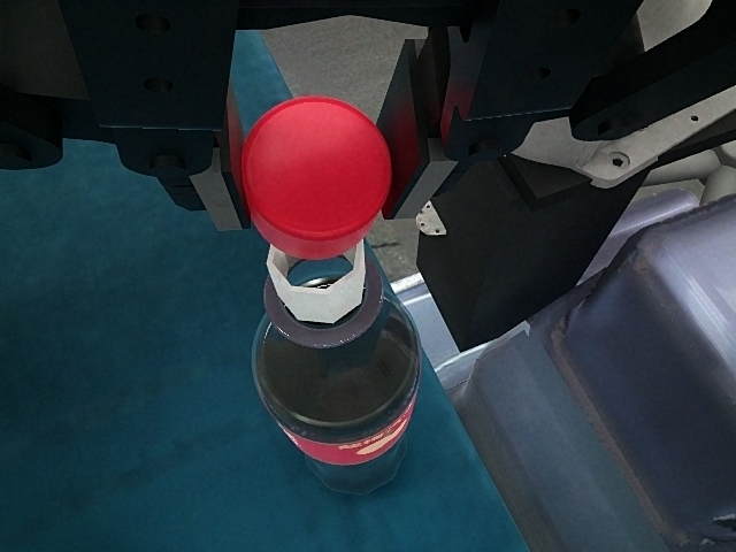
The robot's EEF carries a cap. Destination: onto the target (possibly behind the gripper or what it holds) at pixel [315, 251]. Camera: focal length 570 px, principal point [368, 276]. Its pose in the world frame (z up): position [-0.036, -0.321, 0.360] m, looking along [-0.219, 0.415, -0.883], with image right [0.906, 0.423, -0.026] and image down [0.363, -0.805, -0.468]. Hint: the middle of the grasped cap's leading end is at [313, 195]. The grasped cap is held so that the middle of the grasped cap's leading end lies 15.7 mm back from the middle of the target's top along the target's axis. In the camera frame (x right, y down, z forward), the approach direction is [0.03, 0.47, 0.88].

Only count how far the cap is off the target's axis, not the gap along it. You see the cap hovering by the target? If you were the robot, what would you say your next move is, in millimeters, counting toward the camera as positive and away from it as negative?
+5 mm
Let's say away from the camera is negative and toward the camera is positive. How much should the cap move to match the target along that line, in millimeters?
+5 mm
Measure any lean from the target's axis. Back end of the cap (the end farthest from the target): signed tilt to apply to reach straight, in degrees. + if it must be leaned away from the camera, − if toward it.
20°
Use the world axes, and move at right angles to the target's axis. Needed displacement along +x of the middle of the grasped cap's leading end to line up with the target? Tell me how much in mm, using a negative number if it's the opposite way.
+1
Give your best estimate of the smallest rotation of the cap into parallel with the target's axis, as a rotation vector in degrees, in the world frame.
[-12, -16, 0]
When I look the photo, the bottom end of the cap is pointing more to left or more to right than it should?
left
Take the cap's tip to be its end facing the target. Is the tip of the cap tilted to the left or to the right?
The tip is tilted to the left.
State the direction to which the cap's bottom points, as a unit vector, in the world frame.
[-0.27, 0.21, -0.94]
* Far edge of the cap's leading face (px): [303, 134]
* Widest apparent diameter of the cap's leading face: 131 px
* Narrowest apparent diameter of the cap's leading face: 124 px
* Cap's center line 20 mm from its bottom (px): [318, 164]
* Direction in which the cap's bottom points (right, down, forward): [-0.14, 0.17, 0.98]
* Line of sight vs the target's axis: 31 degrees
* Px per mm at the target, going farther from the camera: 3.4
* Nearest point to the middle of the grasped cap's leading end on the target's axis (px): [307, 216]
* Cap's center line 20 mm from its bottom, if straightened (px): [302, 136]
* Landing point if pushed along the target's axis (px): [320, 232]
